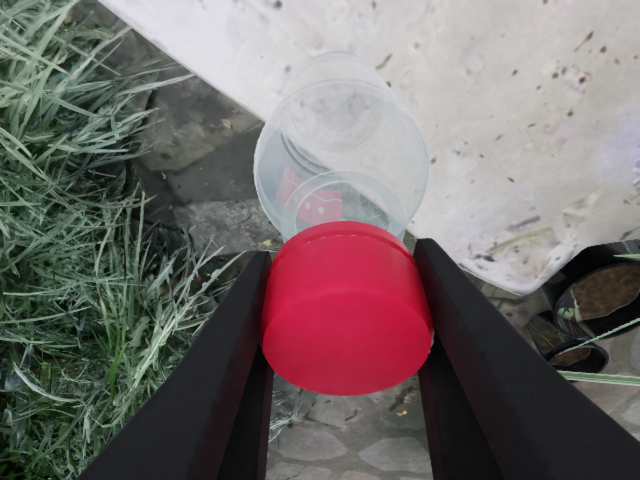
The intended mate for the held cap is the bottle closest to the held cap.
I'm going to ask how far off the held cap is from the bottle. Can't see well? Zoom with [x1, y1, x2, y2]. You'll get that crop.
[260, 150, 490, 380]
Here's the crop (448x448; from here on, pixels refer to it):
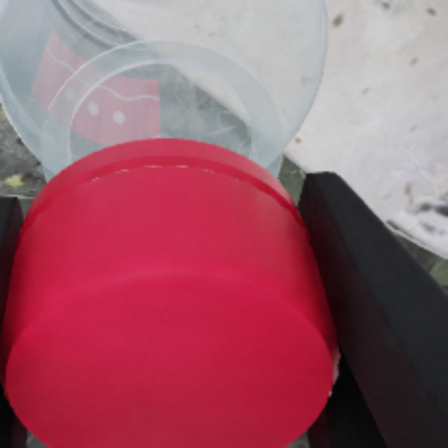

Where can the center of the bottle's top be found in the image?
(164, 225)

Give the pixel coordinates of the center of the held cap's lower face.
(160, 257)

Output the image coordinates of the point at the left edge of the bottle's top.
(57, 229)

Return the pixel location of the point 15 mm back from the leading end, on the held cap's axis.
(166, 365)

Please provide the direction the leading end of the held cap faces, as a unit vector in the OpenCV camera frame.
[0.02, -0.58, 0.81]

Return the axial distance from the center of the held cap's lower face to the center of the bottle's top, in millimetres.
4.8 mm

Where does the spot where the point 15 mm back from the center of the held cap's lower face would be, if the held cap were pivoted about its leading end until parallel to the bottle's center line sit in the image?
(164, 358)

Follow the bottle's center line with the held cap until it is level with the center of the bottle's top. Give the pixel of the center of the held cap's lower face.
(159, 231)

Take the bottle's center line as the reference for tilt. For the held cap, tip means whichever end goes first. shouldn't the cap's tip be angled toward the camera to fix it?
no

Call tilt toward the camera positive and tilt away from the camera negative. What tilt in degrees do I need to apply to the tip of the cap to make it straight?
-4°

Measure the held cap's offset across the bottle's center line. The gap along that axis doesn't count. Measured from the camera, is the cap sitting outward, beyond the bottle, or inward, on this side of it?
Outward
